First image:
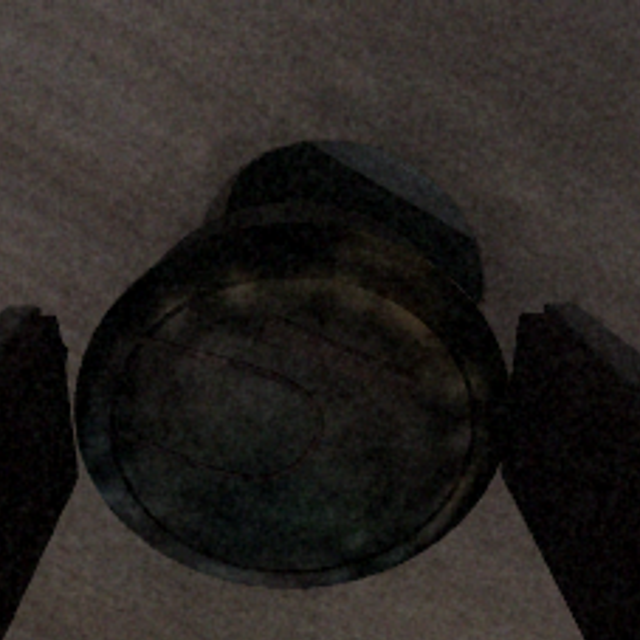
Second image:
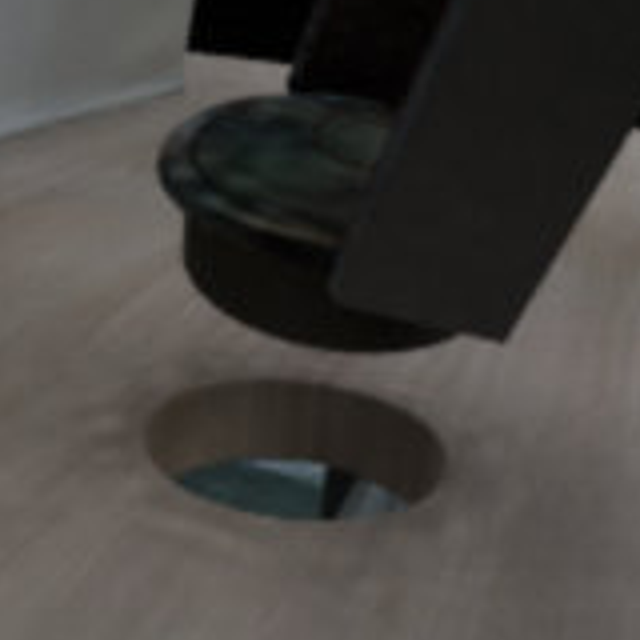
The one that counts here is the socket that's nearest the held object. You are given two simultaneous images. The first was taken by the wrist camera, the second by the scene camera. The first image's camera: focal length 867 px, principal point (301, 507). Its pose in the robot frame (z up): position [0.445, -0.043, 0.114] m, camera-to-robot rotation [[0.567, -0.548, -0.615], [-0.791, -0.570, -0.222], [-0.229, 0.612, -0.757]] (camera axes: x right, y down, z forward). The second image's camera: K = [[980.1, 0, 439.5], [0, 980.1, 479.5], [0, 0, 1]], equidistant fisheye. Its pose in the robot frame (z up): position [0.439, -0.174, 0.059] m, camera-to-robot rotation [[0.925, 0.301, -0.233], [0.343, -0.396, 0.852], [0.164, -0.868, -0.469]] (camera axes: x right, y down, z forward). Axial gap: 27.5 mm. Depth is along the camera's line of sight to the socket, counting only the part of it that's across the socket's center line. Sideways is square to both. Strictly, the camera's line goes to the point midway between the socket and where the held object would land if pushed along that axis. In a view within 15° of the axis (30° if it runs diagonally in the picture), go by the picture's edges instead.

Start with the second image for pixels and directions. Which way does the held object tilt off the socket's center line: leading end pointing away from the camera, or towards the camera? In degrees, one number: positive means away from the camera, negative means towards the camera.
15
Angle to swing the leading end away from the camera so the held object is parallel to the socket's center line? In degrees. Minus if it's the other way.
-15
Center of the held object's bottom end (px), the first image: (294, 368)
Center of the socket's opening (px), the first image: (333, 295)
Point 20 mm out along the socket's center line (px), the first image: (303, 359)
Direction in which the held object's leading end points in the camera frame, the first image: [-0.02, -0.64, 0.77]
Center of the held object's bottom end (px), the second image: (338, 261)
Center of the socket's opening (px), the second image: (296, 438)
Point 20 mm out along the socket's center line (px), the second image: (311, 310)
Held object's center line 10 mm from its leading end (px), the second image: (350, 196)
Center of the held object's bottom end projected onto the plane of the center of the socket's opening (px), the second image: (315, 440)
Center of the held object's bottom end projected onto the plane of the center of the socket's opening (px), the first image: (337, 278)
